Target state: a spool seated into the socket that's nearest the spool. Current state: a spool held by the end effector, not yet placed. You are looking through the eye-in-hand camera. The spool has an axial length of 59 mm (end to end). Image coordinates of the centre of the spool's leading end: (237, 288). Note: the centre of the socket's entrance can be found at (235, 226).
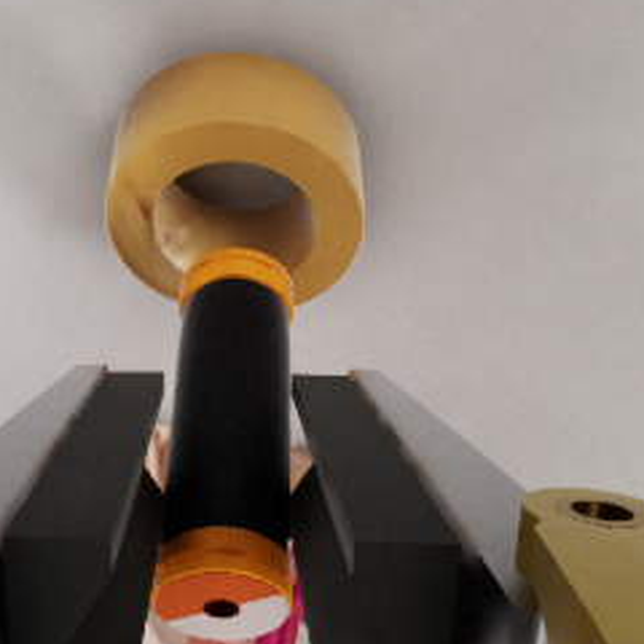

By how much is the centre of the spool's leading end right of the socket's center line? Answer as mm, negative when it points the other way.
1
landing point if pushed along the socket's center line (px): (239, 229)
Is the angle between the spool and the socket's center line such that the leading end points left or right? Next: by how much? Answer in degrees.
0 degrees
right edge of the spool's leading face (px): (292, 291)
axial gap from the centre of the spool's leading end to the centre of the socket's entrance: 14 mm
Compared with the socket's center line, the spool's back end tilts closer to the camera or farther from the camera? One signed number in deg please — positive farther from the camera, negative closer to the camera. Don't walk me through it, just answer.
-4
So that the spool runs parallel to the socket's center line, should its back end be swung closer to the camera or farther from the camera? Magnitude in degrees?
4 degrees farther
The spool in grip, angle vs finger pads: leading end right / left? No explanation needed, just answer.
right
